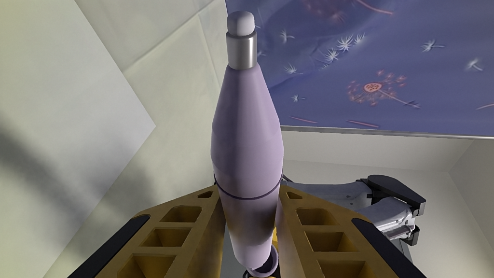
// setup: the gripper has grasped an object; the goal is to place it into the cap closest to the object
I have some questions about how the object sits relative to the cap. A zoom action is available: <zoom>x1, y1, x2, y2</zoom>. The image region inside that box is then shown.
<zoom>210, 178, 310, 278</zoom>
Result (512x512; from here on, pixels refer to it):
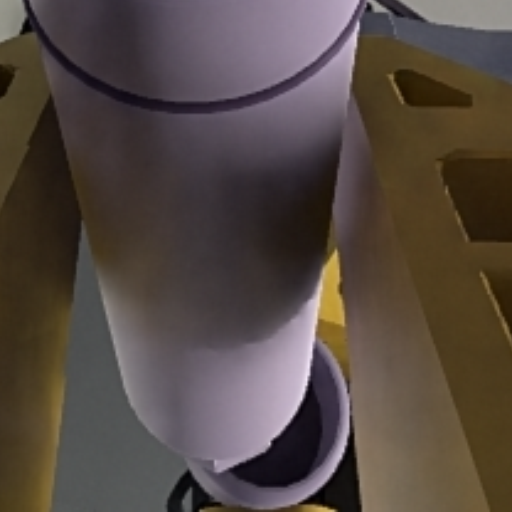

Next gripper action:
Tilt the object's back end 7.2° right and 5.6° down in the image, pivoting on its leading end. Move the object 7 mm right. Then push it straight in.

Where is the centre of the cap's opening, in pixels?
(268, 402)

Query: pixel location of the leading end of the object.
(216, 393)

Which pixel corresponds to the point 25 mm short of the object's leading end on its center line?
(213, 320)

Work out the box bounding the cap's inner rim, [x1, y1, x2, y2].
[196, 323, 340, 488]

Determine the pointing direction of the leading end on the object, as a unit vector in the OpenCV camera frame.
[0.03, 0.70, 0.71]

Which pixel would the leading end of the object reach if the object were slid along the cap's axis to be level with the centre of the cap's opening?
(213, 400)

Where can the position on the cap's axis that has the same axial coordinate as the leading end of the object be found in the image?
(273, 395)
